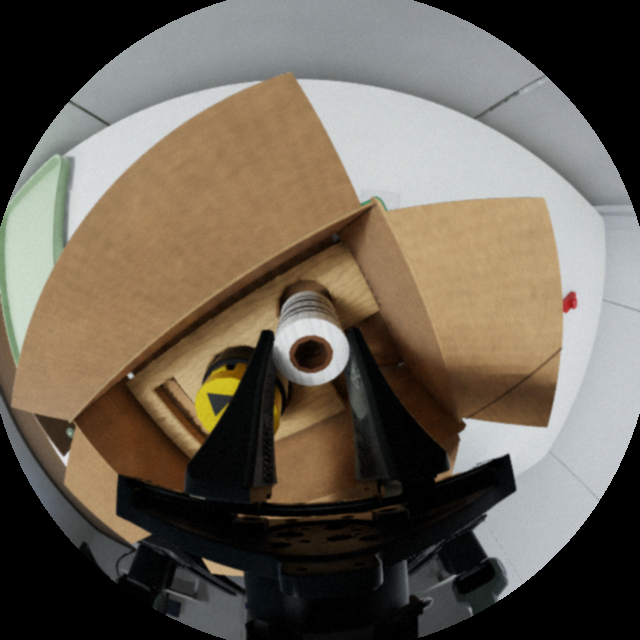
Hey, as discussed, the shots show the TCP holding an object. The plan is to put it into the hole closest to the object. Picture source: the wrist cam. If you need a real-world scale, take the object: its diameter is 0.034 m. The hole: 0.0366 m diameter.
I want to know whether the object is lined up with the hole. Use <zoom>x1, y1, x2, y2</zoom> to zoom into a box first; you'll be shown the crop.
<zoom>260, 240, 380, 360</zoom>
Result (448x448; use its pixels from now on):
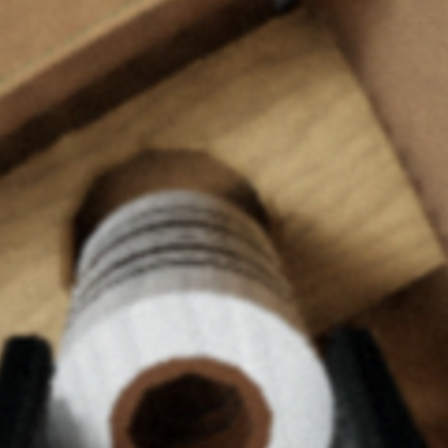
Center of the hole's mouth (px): (172,253)
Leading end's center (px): (179,290)
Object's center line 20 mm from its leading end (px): (183,339)
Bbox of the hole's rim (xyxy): [62, 143, 281, 358]
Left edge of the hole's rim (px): (60,256)
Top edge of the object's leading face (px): (178,190)
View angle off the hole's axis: 11 degrees
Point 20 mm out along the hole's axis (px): (175,279)
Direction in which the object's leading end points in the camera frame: [-0.08, -0.36, 0.93]
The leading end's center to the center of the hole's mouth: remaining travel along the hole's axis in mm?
Can't tell exactly when looking along the axis: roughly 6 to 22 mm. A side view would settle it.
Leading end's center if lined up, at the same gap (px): (173,264)
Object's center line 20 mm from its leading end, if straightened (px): (183,323)
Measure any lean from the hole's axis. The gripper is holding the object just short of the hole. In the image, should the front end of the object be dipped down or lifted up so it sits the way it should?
down
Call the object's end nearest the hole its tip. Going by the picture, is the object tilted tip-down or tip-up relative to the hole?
tip-up
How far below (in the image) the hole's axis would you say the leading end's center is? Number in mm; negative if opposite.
4.3
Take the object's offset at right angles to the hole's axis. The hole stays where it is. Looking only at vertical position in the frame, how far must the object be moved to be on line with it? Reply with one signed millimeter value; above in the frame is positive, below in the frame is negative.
+4.3 mm
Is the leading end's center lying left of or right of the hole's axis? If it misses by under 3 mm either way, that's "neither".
neither
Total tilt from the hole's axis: 7 degrees
